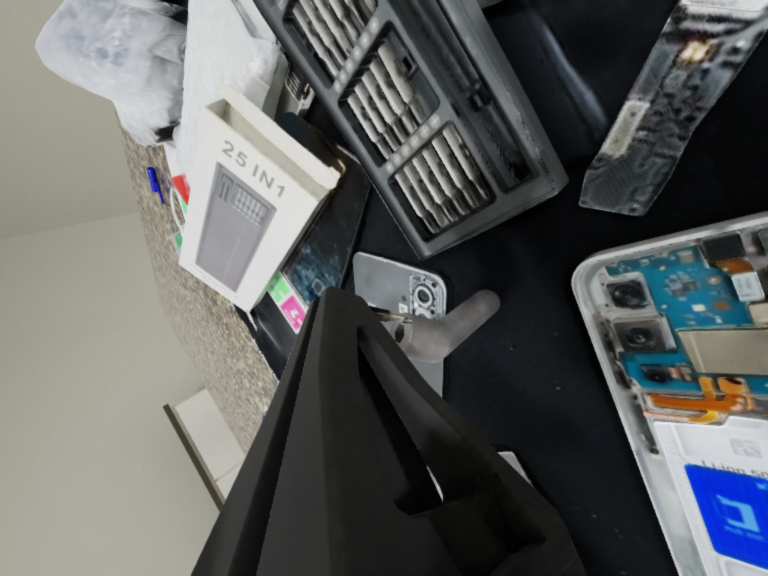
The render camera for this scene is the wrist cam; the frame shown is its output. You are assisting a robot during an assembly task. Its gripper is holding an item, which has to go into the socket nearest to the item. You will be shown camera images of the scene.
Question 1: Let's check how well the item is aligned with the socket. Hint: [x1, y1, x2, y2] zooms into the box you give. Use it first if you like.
[370, 270, 470, 370]
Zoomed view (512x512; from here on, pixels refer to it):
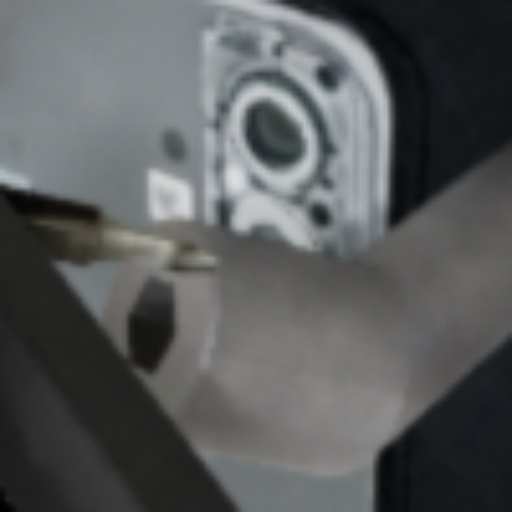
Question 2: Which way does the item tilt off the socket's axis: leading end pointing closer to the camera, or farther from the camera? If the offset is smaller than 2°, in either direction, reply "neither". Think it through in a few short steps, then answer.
Leading end at (213, 263)
10 mm back along its center line: (79, 233)
If it were straight, that would be at (85, 232)
The difference has a component of 5.0 px farther from the camera
At about 6.52 px/mm, that's 5.0 / 6.52 = 0.8 mm
Its rear end leans asin(0.8 / 10) = 5° that way, so its leading end points closer to the camera
So: closer
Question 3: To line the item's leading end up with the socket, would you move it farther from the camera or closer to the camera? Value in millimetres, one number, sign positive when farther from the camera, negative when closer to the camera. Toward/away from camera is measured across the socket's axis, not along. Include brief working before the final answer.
Leading end at (213, 263), socket at (151, 325)
Gap along the axis ≈ 0.7 mm
Pushed straight in, it lands at (222, 266)
Its miss has a component of 56.5 px closer to the camera
Scale that way ≈ 7.0 px/mm
Offset = 56.5 / 7.0 = 8.1 mm
So: 8.1
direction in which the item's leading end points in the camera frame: [0.91, 0.23, 0.33]
